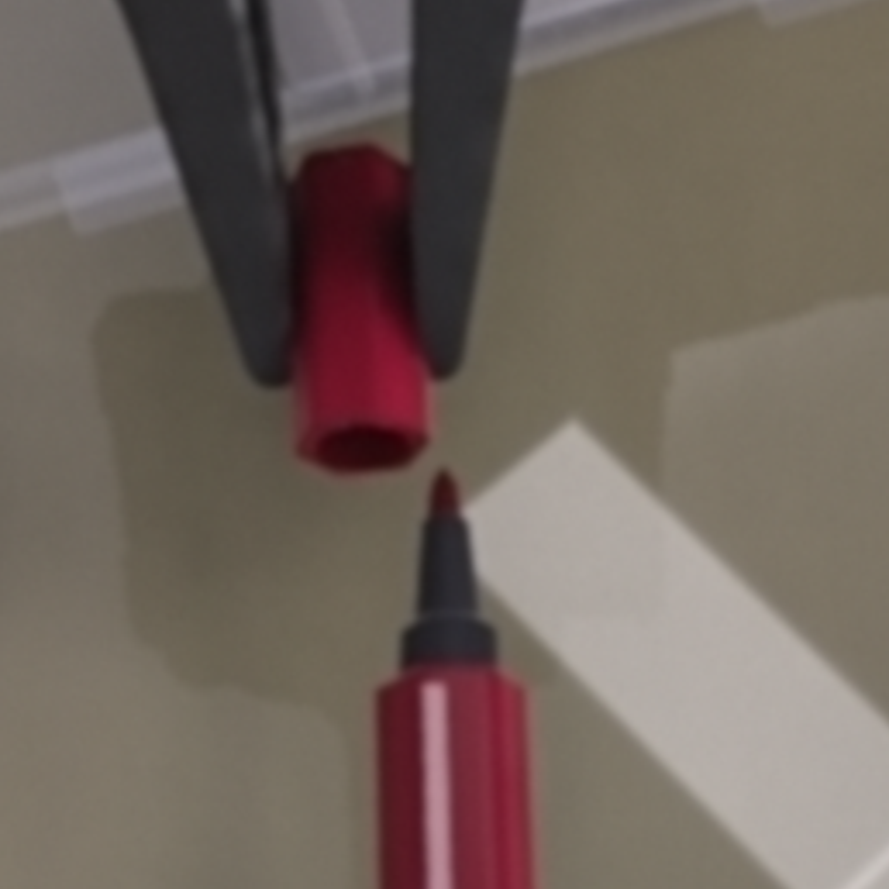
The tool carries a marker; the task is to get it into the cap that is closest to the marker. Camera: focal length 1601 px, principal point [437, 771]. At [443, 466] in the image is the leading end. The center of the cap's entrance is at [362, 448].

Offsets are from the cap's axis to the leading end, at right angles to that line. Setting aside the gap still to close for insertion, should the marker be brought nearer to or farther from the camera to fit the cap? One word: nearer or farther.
farther
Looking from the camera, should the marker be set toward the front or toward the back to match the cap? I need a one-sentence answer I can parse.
It should be set toward the back.
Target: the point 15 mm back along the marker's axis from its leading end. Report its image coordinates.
[449, 654]
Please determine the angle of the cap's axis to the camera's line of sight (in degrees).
63°
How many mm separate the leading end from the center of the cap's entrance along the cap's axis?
7.6 mm
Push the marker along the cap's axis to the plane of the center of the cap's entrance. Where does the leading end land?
[438, 376]
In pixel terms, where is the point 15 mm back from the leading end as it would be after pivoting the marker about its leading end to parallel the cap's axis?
[454, 654]
